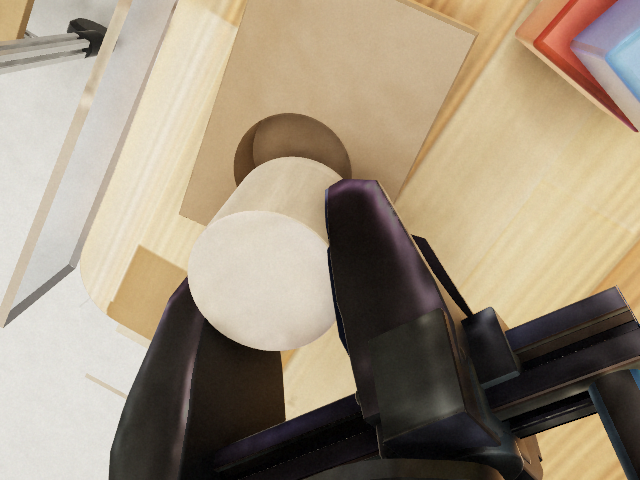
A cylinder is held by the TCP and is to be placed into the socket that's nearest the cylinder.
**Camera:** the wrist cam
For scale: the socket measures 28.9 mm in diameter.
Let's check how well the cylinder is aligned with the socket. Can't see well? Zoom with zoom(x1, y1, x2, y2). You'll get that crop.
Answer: zoom(150, 60, 460, 370)
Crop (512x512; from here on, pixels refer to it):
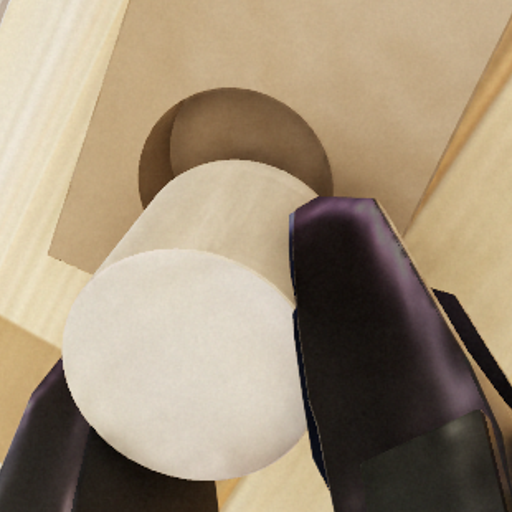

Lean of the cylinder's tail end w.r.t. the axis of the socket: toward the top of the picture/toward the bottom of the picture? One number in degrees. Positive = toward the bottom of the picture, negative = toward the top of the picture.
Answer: 3

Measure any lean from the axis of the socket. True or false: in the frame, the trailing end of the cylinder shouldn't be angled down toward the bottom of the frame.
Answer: True

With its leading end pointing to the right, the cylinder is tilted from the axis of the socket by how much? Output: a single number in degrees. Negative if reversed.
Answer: 0

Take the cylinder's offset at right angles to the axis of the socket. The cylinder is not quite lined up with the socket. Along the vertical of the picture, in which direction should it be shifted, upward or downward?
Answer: Upward

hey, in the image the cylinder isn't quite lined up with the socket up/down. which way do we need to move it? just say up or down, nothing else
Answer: up

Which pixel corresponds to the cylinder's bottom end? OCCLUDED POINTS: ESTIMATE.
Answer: (242, 260)

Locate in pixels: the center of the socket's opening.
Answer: (234, 187)

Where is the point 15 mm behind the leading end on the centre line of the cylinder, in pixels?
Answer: (218, 310)

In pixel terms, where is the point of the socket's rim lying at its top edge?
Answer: (232, 87)

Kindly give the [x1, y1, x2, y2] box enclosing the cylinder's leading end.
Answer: [138, 159, 347, 354]

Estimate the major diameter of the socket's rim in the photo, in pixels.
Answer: 200

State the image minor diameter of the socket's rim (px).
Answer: 186

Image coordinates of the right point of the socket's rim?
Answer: (333, 192)

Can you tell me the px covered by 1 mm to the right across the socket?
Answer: 6.8

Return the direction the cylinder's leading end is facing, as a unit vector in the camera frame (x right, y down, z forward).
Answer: [0.15, -0.43, 0.89]

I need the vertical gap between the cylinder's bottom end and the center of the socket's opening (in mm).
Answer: 15

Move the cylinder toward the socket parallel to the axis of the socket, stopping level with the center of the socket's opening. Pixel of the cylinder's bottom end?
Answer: (262, 225)
